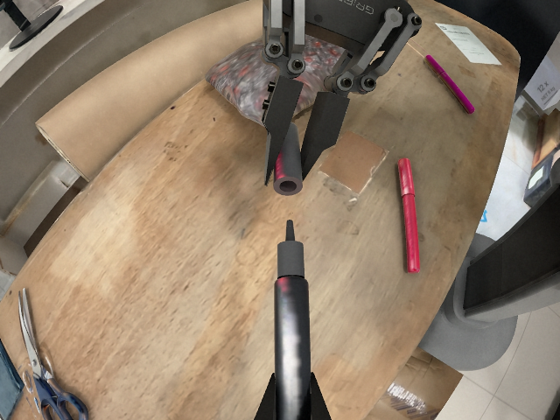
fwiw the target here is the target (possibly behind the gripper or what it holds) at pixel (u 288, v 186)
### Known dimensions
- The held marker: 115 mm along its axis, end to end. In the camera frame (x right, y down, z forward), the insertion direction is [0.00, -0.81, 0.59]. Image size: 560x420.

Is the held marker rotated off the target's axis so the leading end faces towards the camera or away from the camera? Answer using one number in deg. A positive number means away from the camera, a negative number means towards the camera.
-8

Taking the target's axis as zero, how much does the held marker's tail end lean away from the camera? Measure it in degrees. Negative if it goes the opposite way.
8

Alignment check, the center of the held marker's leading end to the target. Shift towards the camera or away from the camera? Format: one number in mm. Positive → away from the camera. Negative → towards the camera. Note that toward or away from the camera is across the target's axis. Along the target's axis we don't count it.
3.1

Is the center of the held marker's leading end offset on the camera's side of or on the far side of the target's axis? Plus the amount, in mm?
camera's side, 3.1 mm

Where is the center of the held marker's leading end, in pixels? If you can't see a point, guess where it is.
(289, 220)

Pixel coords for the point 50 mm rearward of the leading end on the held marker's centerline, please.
(292, 331)

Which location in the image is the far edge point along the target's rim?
(288, 192)

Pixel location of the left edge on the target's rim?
(279, 186)

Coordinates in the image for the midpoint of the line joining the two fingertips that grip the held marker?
(292, 370)

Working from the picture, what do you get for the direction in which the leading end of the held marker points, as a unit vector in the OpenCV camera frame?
[-0.01, -0.88, 0.48]

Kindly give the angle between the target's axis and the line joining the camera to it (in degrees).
49°

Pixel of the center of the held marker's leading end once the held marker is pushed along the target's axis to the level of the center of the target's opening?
(288, 182)

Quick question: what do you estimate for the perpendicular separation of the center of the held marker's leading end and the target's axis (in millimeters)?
3.1 mm
